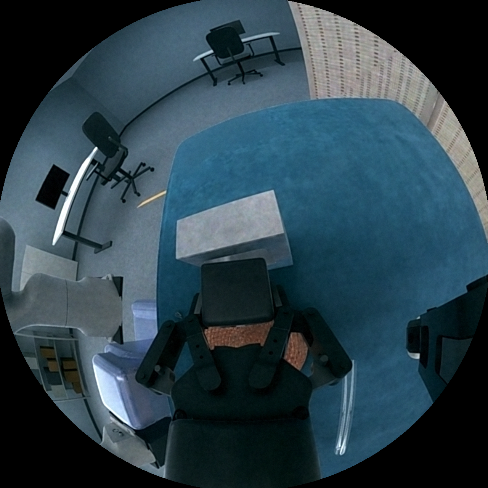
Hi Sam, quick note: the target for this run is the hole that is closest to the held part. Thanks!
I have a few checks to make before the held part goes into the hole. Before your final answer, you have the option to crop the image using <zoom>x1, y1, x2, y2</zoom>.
<zoom>160, 200, 320, 360</zoom>
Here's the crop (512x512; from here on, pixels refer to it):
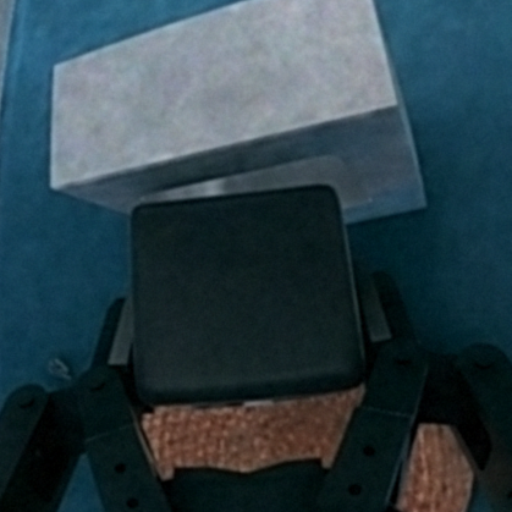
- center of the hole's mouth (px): [268, 201]
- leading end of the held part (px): [242, 224]
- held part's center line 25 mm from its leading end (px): [251, 301]
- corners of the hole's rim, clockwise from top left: [132, 197], [335, 152], [374, 202], [226, 231]
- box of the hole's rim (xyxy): [132, 152, 374, 231]
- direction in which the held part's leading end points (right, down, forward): [-0.12, -0.89, 0.45]
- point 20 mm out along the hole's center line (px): [276, 262]
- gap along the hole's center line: 6.5 mm
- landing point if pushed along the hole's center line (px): [240, 204]
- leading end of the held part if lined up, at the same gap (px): [270, 220]
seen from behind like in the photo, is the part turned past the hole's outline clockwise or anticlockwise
clockwise
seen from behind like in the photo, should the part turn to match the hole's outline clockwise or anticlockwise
anticlockwise
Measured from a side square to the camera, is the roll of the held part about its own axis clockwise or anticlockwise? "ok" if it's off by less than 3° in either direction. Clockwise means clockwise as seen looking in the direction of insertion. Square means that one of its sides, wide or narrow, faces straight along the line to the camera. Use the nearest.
anticlockwise
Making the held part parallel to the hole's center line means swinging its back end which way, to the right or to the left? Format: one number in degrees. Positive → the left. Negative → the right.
0
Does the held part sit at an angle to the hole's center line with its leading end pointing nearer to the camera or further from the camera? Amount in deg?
further, 7°
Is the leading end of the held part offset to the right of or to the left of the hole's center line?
left
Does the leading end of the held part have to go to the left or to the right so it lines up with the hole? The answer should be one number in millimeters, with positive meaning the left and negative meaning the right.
-9.0
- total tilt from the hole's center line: 7°
